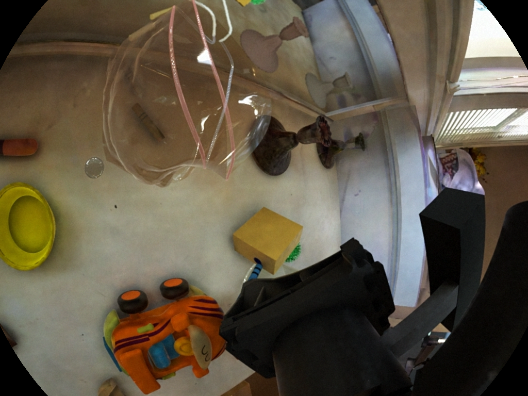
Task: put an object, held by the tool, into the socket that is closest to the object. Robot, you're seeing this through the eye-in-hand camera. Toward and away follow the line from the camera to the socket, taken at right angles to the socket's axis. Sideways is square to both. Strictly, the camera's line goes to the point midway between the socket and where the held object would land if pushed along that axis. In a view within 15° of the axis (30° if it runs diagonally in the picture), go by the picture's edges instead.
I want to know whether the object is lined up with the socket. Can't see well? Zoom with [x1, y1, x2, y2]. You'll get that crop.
[200, 210, 300, 310]
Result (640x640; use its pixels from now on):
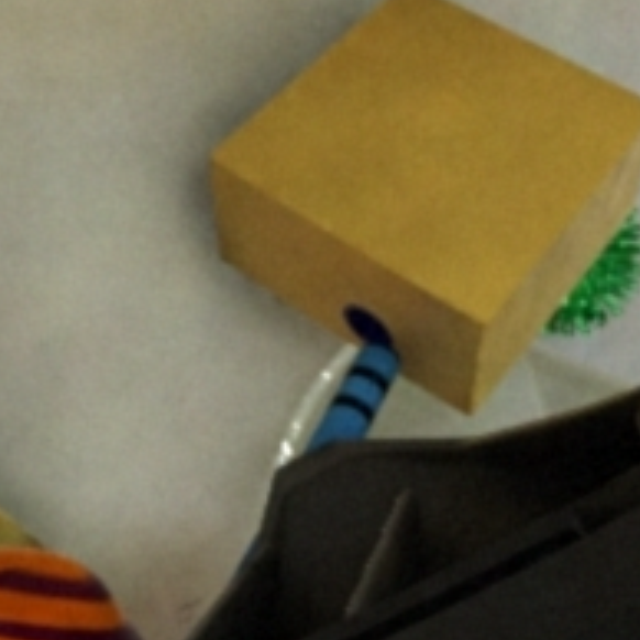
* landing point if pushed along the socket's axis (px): (387, 349)
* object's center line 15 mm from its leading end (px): (350, 415)
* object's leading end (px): (382, 354)
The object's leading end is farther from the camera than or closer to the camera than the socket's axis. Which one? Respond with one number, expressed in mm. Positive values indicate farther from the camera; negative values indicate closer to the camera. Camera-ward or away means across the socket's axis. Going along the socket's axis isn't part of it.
1
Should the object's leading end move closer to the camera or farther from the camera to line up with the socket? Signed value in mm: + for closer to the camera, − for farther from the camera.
1
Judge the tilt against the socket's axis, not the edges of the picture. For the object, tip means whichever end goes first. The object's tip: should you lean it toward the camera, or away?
toward
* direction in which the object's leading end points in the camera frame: [0.34, -0.44, 0.83]
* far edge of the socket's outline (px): (360, 336)
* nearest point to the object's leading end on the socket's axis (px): (362, 333)
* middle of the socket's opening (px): (368, 327)
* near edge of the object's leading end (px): (390, 344)
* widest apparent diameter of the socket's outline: 49 px
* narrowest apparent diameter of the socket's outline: 22 px
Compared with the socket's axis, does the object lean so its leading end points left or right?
left
